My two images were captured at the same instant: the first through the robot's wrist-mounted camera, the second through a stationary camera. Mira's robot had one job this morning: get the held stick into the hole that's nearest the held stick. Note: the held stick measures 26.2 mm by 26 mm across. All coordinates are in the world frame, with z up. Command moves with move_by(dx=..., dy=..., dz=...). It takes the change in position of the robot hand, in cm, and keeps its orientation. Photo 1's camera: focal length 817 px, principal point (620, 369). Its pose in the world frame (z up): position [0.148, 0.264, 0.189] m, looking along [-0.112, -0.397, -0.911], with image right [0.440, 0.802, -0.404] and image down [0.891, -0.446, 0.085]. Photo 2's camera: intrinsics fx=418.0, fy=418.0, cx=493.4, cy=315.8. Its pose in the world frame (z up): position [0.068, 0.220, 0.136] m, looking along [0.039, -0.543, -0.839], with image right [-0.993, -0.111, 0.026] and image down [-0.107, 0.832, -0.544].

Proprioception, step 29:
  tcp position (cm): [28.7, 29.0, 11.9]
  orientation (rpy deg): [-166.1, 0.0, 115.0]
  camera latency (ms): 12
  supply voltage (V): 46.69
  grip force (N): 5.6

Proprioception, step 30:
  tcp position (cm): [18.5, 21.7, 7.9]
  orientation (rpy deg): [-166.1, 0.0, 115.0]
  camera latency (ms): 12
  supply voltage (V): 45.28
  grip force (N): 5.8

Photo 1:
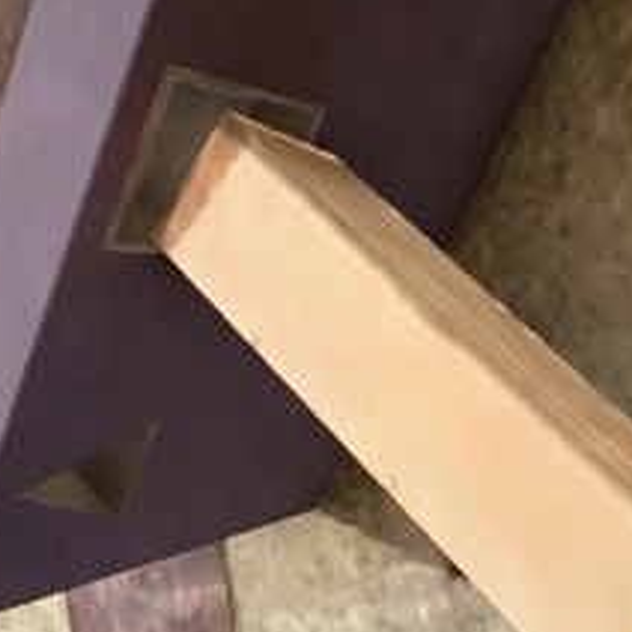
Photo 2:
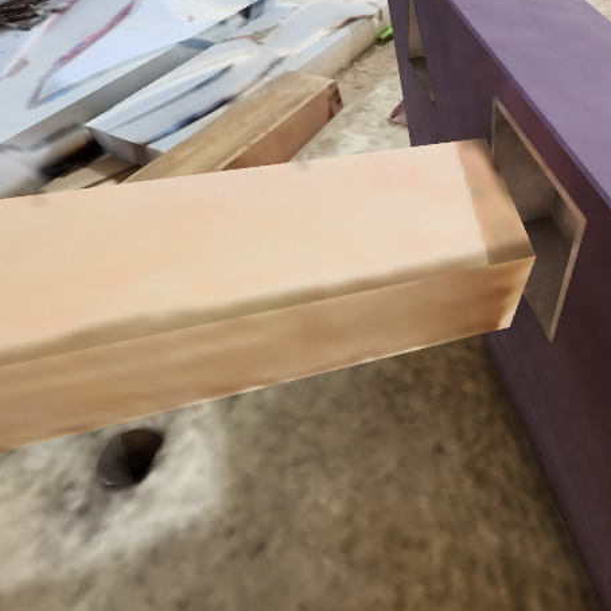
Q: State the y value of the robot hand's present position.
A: 21.7 cm
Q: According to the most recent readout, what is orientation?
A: [-166.1, 0.0, 115.0]
